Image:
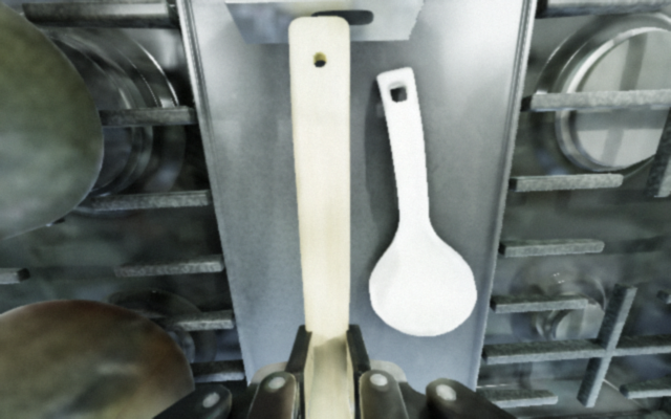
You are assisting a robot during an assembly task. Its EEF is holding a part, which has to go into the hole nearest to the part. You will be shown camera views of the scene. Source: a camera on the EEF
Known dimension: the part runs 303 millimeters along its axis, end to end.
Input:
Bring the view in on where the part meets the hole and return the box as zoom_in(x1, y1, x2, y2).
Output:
zoom_in(180, 0, 450, 270)
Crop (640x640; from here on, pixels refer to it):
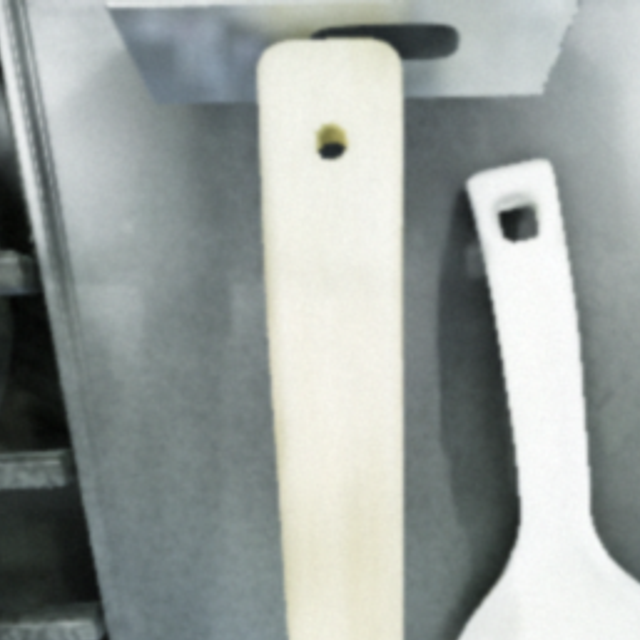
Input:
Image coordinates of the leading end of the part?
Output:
(329, 50)
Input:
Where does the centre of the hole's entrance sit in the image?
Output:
(384, 43)
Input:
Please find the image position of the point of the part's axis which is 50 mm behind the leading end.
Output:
(339, 327)
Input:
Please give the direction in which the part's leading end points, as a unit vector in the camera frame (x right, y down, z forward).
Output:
[-0.03, -1.00, -0.06]
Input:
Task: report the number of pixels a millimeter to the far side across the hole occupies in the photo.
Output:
4.8
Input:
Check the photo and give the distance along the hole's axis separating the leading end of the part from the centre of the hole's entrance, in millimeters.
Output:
2 mm
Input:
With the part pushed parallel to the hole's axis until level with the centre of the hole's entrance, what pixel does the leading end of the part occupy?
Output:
(328, 40)
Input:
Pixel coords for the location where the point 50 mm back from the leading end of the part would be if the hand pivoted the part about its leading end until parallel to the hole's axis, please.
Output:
(338, 319)
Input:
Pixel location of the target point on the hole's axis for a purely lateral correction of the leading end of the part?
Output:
(384, 53)
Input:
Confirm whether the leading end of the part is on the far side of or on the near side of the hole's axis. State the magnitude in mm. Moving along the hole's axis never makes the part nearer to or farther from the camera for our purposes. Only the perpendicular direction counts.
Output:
Near side, 1 mm
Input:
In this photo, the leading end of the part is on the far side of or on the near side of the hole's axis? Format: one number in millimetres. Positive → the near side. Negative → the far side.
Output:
1
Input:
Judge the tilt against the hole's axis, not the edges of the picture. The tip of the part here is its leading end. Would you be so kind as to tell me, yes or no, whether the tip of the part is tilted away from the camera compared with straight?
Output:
No
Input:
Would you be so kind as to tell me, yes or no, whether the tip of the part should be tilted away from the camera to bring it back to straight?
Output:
Yes
